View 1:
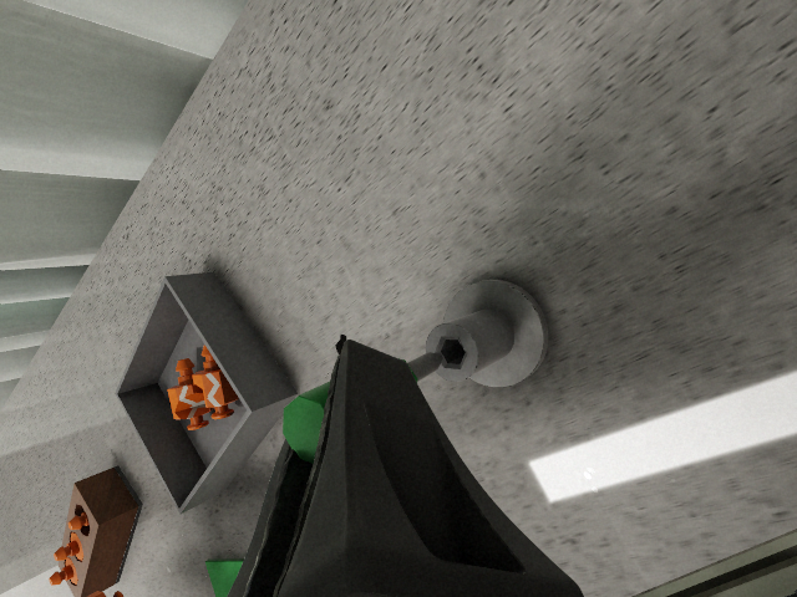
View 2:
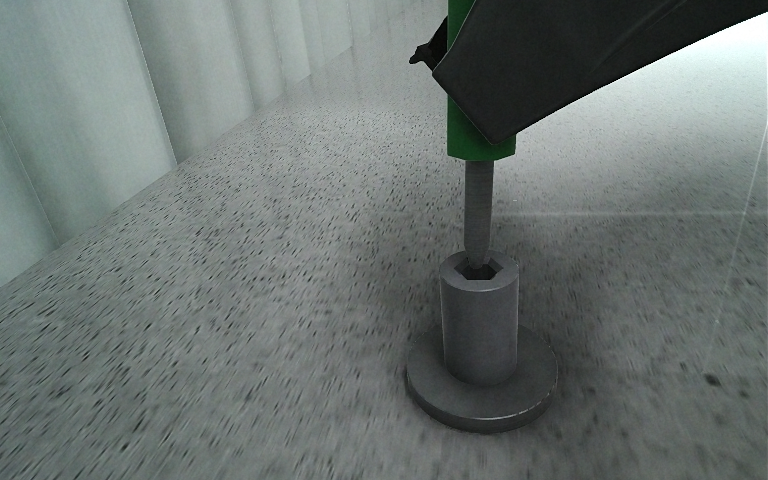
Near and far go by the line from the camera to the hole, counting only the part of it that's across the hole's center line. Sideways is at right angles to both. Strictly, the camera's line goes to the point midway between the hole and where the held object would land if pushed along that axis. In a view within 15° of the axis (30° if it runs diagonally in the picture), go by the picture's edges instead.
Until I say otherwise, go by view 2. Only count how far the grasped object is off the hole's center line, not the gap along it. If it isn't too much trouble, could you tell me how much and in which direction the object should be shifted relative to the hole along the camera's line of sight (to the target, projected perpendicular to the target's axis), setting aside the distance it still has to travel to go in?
4 mm away from the camera
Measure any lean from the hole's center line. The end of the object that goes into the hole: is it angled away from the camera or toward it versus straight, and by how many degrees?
Toward the camera, 4°
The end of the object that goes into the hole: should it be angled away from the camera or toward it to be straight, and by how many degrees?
Away from the camera, 4°
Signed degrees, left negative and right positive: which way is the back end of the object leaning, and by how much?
+3°
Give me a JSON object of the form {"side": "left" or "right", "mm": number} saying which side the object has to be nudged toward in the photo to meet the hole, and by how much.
{"side": "right", "mm": 1}
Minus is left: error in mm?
-1 mm
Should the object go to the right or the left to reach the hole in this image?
The right
